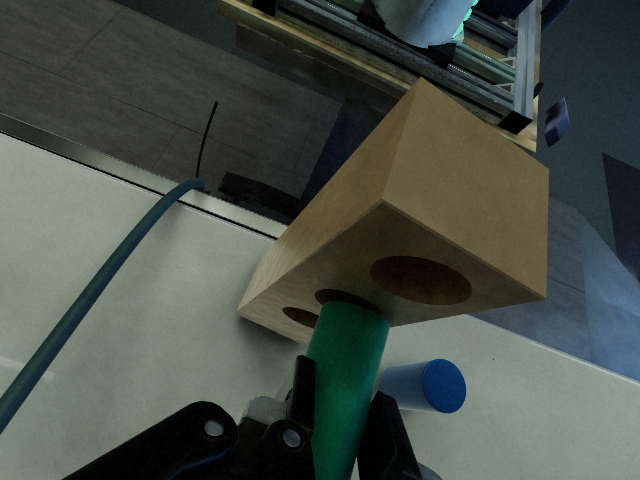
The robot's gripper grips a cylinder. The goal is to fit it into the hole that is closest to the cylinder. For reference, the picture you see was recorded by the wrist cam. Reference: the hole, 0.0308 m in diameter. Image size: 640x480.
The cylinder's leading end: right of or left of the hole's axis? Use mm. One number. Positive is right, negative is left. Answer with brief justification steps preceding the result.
Leading end at (355, 316), hole at (348, 306)
Gap along the axis ≈ 2.6 mm
Pushed straight in, it lands at (357, 310)
Its miss has a component of 10.0 px right
Scale that way ≈ 2.36 px/mm
Offset = 10.0 / 2.36 = 4.2 mm
Answer: 4.2

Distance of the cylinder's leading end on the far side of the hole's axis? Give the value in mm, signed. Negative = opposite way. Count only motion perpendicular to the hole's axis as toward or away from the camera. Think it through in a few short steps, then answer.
Leading end at (355, 316), hole at (348, 306)
Gap along the axis ≈ 2.6 mm
Pushed straight in, it lands at (357, 310)
Its miss has a component of 1.3 px away from the camera
Scale that way ≈ 0.76 px/mm
Offset = 1.3 / 0.76 = 1.7 mm
Answer: 1.7
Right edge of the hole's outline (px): (383, 318)
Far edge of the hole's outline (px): (345, 316)
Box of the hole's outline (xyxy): [314, 289, 383, 321]
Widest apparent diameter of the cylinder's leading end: 70 px
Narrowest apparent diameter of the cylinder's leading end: 21 px
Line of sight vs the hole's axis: 71°
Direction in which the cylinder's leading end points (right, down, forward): [0.34, -0.82, 0.46]
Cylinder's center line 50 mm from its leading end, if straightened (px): (316, 445)
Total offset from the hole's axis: 4.5 mm
